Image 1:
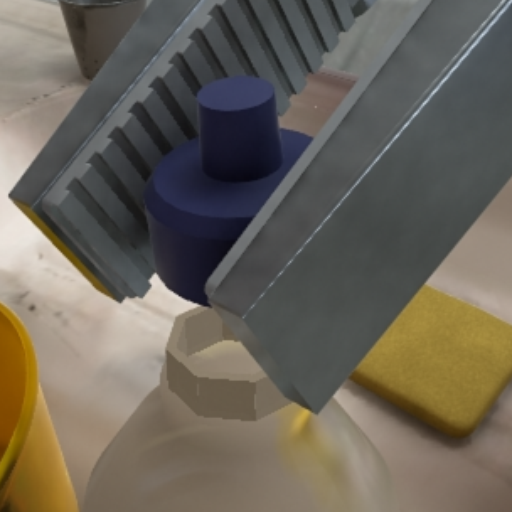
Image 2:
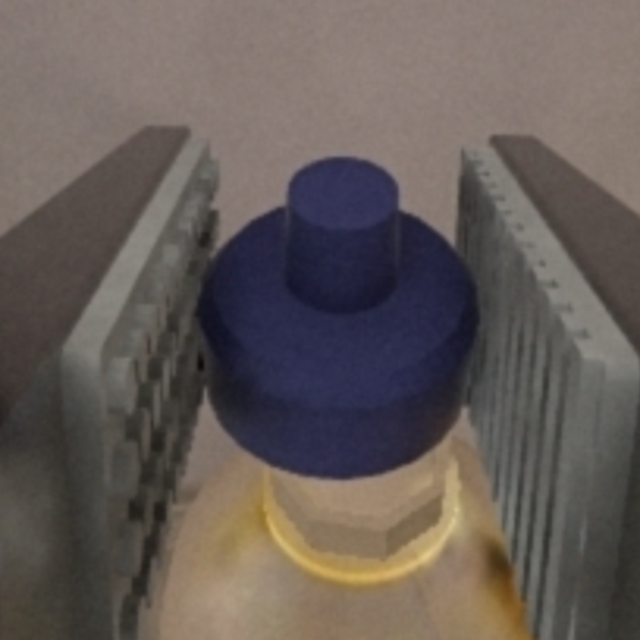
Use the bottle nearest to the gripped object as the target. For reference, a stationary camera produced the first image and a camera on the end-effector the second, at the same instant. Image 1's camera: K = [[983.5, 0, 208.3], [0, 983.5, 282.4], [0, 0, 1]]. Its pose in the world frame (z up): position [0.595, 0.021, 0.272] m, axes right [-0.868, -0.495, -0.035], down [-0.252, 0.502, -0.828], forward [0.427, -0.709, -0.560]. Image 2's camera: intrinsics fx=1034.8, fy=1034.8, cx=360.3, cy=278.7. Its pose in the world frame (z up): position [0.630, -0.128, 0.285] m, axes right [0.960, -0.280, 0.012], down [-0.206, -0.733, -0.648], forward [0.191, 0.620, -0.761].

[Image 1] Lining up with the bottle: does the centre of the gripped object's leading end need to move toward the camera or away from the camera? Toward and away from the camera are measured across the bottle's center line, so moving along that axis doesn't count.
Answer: away
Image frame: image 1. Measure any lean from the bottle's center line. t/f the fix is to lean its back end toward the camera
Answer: false
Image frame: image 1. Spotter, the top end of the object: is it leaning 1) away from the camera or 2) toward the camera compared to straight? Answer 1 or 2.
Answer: 2
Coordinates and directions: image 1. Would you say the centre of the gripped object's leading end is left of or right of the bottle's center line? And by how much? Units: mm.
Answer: right, 2 mm
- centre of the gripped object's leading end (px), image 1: (251, 250)
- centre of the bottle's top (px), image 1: (236, 336)
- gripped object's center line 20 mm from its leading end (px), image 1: (237, 108)
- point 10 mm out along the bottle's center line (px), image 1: (234, 276)
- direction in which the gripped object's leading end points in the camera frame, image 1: [0.11, 0.80, 0.58]
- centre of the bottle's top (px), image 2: (362, 446)
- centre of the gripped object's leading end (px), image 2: (337, 368)
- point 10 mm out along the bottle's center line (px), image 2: (364, 393)
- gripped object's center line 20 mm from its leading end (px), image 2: (342, 210)
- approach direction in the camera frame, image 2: [-0.01, 0.65, 0.76]
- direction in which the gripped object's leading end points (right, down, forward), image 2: [-0.04, 0.70, 0.71]
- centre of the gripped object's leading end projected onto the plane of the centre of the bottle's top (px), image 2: (338, 450)
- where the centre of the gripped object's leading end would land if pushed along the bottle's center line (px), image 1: (252, 342)
